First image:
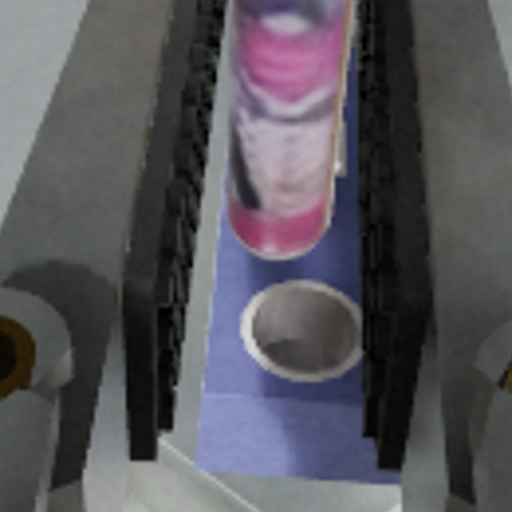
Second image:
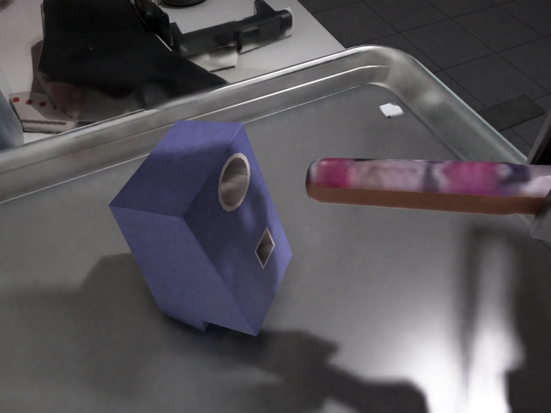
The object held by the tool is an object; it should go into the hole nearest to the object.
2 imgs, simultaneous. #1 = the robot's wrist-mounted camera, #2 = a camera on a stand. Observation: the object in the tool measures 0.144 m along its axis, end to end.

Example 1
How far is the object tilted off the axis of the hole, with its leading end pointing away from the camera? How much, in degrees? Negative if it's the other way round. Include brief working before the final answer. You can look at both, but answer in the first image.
Leading end at (277, 229)
30 mm back along its center line: (284, 114)
If it were straight, that would be at (296, 112)
The difference has a component of 3.4 px closer to the camera
At about 5.51 px/mm, that's 3.4 / 5.51 = 0.6 mm
Its rear end leans asin(0.6 / 30) = 1° that way, so its leading end points farther from the camera
So: 1

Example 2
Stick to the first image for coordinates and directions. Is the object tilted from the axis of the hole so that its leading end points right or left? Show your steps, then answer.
Leading end at (277, 229)
30 mm back along its center line: (284, 114)
If it were straight, that would be at (296, 112)
The difference has a component of 11.7 px left
At about 6.97 px/mm, that's 11.7 / 6.97 = 1.7 mm
Its rear end leans asin(1.7 / 30) = 3° that way, so its leading end points right
So: Right

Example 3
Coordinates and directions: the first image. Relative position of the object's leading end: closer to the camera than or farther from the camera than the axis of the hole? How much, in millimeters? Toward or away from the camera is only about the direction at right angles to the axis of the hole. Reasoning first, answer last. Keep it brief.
The first image: leading end at (277, 229), hole at (304, 329)
The second image: leading end at (311, 179), hole at (235, 182)
Let g be the gap along the axis, d the offset away from the first image's camera, and s the offset to the right in the first image
s ≈ -7.5 mm
In the first image it looks 13.8 mm out along the axis: 0.49 g + 0.87 d + 0.03 s = 13.8
In the second image it looks 25.4 mm out along the axis: 0.85 g + 0.35 d - 0.39 s = 25.4
Solving: g = 25.8 mm, d = 1.6 mm
So: 1.6 mm farther

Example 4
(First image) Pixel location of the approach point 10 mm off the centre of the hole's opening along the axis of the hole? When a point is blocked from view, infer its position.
(311, 299)

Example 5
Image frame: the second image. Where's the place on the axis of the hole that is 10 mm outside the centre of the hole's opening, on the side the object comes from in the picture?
(260, 184)

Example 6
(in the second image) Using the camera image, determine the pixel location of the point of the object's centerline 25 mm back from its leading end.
(386, 183)

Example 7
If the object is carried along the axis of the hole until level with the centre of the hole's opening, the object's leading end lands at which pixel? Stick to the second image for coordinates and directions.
(245, 172)

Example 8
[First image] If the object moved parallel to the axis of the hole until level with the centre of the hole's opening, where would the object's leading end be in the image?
(263, 312)
